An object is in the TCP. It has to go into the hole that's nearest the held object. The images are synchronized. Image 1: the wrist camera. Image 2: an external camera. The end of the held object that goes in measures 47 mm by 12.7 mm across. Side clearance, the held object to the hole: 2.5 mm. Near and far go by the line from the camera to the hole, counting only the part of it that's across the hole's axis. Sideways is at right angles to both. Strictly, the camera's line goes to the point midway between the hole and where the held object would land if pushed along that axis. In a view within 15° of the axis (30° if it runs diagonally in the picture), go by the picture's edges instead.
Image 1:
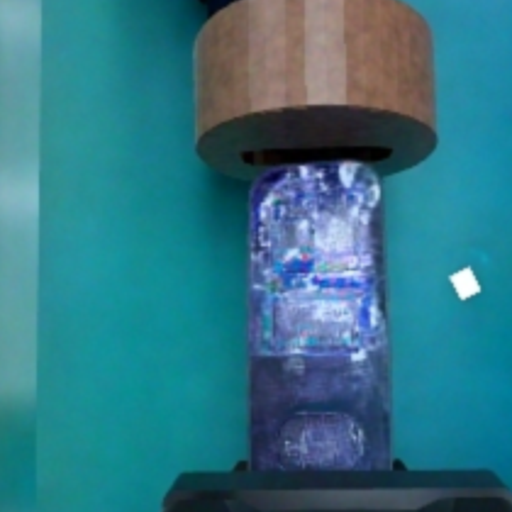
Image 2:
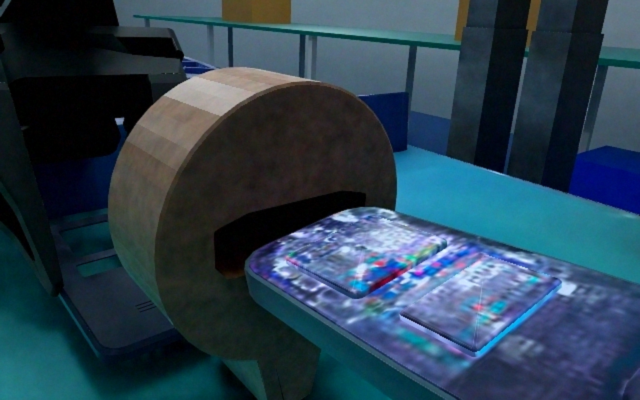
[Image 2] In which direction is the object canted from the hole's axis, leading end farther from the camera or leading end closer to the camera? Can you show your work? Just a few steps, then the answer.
Leading end at [303, 241]
50 mm back along its center line: [450, 308]
If it were straight, that would be at [449, 328]
The difference has a component of 7.8 px closer to the camera
At about 2.35 px/mm, that's 7.8 / 2.35 = 3.3 mm
Its back end leans asin(3.3 / 50) = 4° that way, so its leading end points farther from the camera
Answer: farther
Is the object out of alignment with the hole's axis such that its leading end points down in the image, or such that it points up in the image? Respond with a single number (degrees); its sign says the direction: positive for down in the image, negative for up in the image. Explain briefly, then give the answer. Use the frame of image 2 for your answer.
Leading end at [303, 241]
50 mm back along its center line: [450, 308]
If it were straight, that would be at [449, 328]
The difference has a component of 17.9 px up in the image
At about 4.9 px/mm, that's 17.9 / 4.9 = 3.7 mm
Its back end leans asin(3.7 / 50) = 4° that way, so its leading end points down in the image
Answer: 4
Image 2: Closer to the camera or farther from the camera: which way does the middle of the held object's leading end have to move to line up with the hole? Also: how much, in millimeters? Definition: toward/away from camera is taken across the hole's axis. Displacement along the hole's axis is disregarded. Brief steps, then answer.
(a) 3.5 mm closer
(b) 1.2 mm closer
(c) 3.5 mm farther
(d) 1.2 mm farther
Image 2: leading end at [303, 241], hole at [297, 230]
Image 1: leading end at [315, 166], hole at [316, 156]
Let g be the gap along the axis, d the offset away from image 2's camera, and s the offset downward in image 2
s ≈ 2.0 mm
In image 2 it looks 2.8 mm out along the axis: 0.69 g + 0.72 d - 0.01 s = 2.8
In image 1 it looks 3.4 mm out along the axis: 0.95 g + 0.19 d + 0.24 s = 3.4
Solving: g = 2.8 mm, d = 1.2 mm
Answer: b
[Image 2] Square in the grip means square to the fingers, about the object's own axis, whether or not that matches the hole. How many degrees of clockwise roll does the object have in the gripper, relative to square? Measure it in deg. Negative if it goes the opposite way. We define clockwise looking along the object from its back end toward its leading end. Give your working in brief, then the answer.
Across its leading end, its midline runs from [300, 226] to [305, 256]
Square in the fingers, that would run from [302, 226] to [303, 257]
So it's rolled about 9° counterclockwise
Answer: -9
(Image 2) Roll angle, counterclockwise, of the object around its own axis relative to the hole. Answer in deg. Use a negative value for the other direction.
8
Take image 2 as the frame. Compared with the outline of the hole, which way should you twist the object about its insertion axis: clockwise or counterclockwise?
Twist it clockwise.
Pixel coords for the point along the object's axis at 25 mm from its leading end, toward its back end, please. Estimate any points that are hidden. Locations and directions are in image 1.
[316, 235]
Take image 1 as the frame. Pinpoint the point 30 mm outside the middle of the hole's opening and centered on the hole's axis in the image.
[318, 241]
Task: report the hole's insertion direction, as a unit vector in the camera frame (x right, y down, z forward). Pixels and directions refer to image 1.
[-0.02, -1.00, 0.04]
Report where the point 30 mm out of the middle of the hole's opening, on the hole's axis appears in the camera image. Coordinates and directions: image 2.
[373, 273]
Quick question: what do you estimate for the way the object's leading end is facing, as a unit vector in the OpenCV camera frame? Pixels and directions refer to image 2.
[-0.62, -0.21, 0.75]
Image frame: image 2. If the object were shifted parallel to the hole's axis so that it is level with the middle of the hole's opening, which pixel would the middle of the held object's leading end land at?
[296, 238]
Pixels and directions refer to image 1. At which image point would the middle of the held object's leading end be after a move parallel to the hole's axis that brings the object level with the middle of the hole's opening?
[315, 158]
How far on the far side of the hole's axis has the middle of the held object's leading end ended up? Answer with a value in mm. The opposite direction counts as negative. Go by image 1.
2.4
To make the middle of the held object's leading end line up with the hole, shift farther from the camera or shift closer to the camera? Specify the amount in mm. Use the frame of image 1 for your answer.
2.4 mm closer
